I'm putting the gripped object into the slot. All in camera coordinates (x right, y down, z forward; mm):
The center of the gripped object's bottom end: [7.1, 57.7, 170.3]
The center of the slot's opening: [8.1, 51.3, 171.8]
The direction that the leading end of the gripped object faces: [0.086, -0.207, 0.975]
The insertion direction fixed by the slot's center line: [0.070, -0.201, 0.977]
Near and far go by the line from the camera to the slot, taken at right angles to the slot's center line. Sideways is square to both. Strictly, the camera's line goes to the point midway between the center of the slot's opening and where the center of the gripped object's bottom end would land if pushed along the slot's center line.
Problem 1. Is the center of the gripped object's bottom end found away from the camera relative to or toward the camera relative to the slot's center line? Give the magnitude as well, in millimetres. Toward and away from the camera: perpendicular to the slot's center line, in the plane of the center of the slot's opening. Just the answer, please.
Away, 6 mm

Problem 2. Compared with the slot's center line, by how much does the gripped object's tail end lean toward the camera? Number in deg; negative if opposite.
0

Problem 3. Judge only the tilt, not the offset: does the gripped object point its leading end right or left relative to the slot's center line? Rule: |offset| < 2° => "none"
none

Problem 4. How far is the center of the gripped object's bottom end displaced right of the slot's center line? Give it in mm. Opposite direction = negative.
-1
